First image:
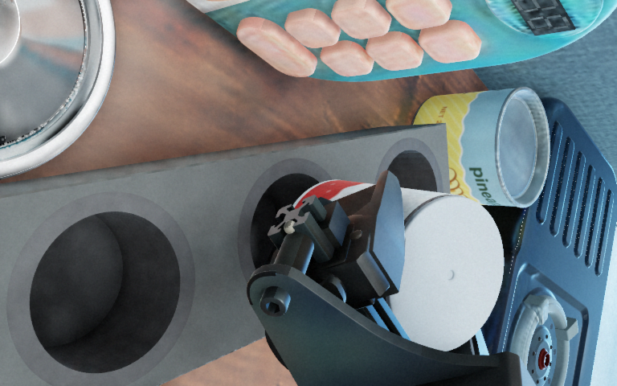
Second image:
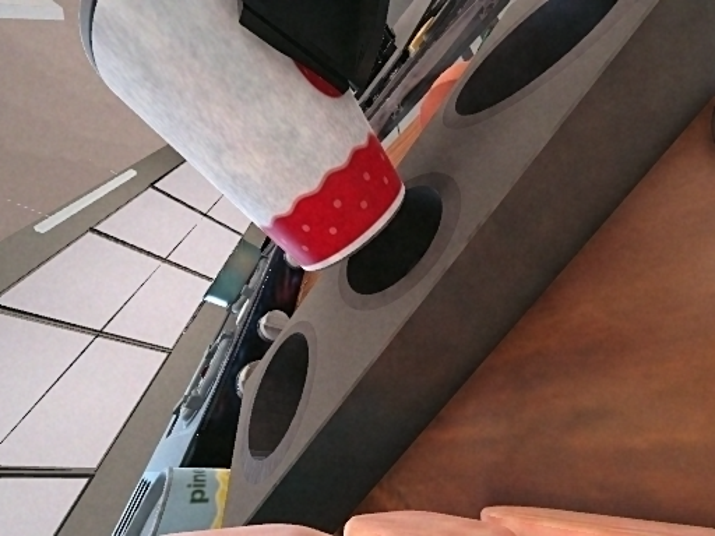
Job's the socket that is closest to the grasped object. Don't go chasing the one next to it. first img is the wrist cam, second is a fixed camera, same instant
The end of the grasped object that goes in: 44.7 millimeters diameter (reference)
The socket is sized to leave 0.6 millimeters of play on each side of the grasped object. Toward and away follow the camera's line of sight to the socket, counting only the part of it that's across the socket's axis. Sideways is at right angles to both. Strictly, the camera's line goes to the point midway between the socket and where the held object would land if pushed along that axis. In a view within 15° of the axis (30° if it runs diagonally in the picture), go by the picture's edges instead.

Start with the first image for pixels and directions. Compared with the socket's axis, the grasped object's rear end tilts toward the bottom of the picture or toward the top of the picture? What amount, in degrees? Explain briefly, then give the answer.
Leading end at (331, 239)
50 mm back along its center line: (426, 267)
If it were straight, that would be at (453, 253)
The difference has a component of 17.0 px toward the bottom of the picture
At about 3.35 px/mm, that's 17.0 / 3.35 = 5.1 mm
Its rear end leans asin(5.1 / 50) = 6° that way, so its leading end points toward the top of the picture
Answer: 6 degrees down

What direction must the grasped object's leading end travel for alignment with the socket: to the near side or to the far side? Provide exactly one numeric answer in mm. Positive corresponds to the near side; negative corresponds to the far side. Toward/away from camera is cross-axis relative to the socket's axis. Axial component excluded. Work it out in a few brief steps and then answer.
The first image: leading end at (331, 239), socket at (296, 234)
The second image: leading end at (350, 226), socket at (385, 238)
Let g be the gap along the axis, d the offset away from the first image's camera, and s the offset downward in the first image
s ≈ 0.5 mm
In the first image it looks 12.7 mm out along the axis: 0.71 g + 0.7 d = 12.7
In the second image it looks 4.3 mm across the axis (down is positive): 0.98 d - 0.22 s = 4.3
Solving: g = 13.5 mm, d = 4.5 mm
Answer: 4.5

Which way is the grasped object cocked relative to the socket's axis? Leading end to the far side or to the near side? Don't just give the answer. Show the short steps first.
If it were straight, the grasped object would be seen about 49° from end-on
It's seen about 36° from end-on
Its rear end leans 49 - 36 = 13° to the near side, so its leading end points to the far side
Answer: Far side
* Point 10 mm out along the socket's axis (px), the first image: (316, 236)
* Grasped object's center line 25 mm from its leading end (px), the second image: (300, 162)
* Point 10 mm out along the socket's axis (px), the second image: (366, 222)
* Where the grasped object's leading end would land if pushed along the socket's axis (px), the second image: (377, 245)
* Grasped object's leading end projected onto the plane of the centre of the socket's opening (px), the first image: (305, 236)
